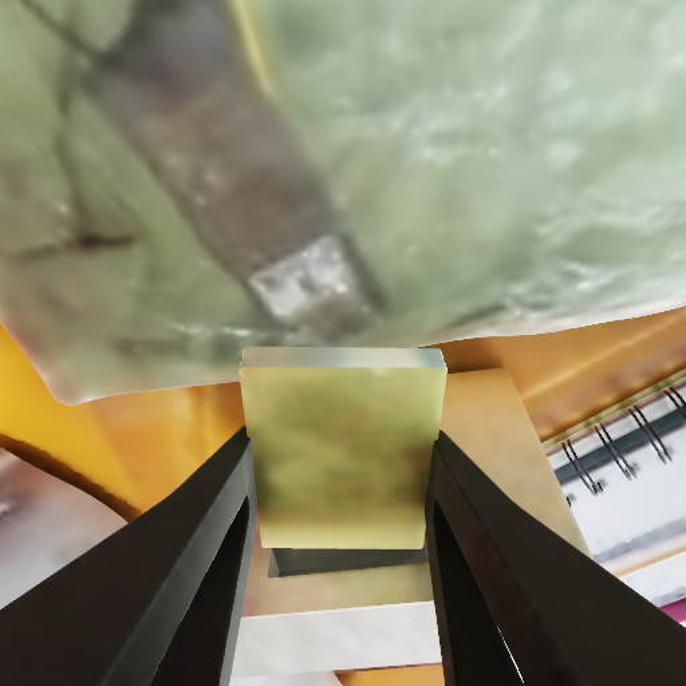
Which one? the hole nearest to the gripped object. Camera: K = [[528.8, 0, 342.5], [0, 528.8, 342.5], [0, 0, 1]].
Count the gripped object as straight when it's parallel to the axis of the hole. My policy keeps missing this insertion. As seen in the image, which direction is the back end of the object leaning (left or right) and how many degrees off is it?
Right, 9 degrees
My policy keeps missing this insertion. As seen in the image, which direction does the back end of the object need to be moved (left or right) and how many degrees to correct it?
Left, 9 degrees
